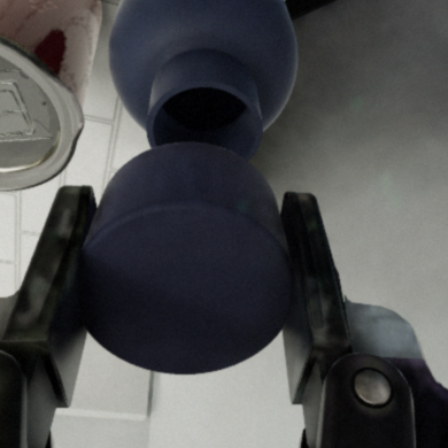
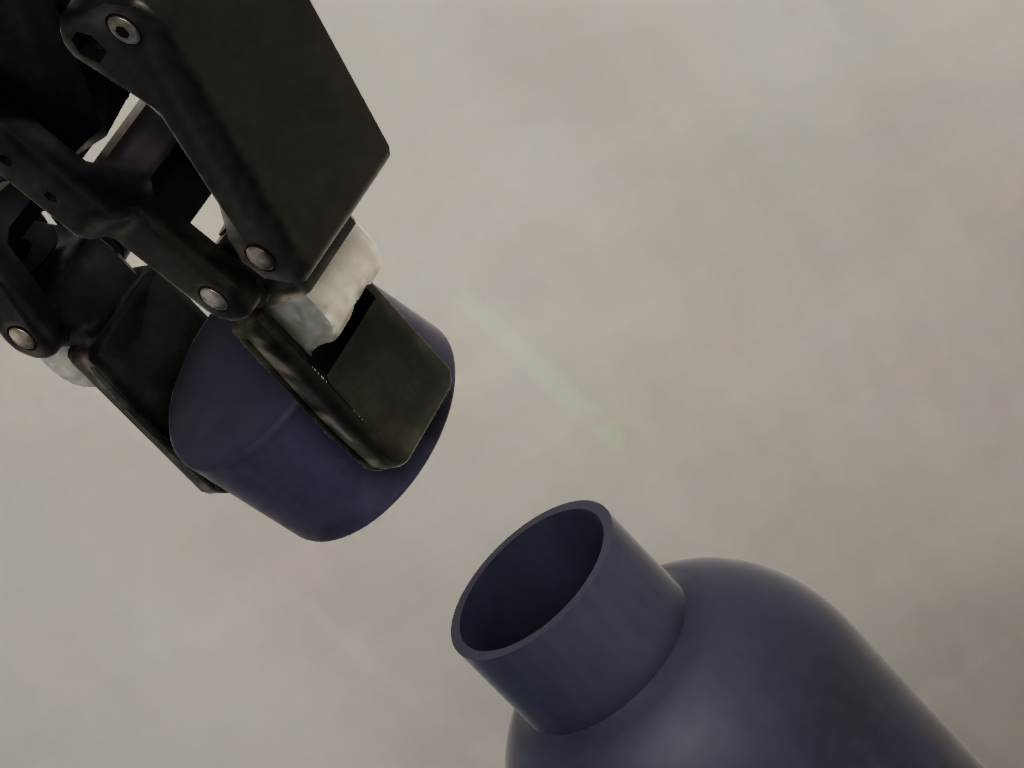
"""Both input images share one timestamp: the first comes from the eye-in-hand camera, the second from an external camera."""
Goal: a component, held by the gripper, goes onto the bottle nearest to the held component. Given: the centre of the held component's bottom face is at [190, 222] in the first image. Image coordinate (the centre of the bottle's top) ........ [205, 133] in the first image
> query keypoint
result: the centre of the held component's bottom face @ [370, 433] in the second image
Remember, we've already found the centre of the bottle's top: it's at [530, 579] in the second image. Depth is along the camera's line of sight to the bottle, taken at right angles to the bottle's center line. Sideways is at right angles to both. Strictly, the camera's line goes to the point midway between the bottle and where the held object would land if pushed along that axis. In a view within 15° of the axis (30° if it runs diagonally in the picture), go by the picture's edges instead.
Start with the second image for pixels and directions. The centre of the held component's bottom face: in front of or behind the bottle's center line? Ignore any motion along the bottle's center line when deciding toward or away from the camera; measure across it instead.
in front

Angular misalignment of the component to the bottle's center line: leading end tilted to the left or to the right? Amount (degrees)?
11° right

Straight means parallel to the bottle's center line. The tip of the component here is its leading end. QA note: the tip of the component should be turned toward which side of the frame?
Left

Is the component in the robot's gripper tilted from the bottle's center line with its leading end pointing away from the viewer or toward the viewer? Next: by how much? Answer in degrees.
8° away
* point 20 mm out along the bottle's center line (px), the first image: [205, 173]
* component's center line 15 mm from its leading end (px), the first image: [188, 260]
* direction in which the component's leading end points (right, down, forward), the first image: [-0.06, -0.49, 0.87]
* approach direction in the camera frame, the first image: [-0.06, -0.67, 0.74]
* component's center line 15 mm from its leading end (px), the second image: [305, 390]
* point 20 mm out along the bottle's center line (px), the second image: [459, 505]
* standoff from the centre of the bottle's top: 44 mm
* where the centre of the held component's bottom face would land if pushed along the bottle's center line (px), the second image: [532, 599]
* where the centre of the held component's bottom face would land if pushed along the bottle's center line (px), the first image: [192, 119]

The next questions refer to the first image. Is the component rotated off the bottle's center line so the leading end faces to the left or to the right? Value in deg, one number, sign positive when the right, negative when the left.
1

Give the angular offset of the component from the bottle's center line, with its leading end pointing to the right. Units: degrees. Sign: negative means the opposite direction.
1

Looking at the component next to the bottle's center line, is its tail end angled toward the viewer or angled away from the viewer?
toward

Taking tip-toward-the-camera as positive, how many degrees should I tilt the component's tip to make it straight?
13 degrees
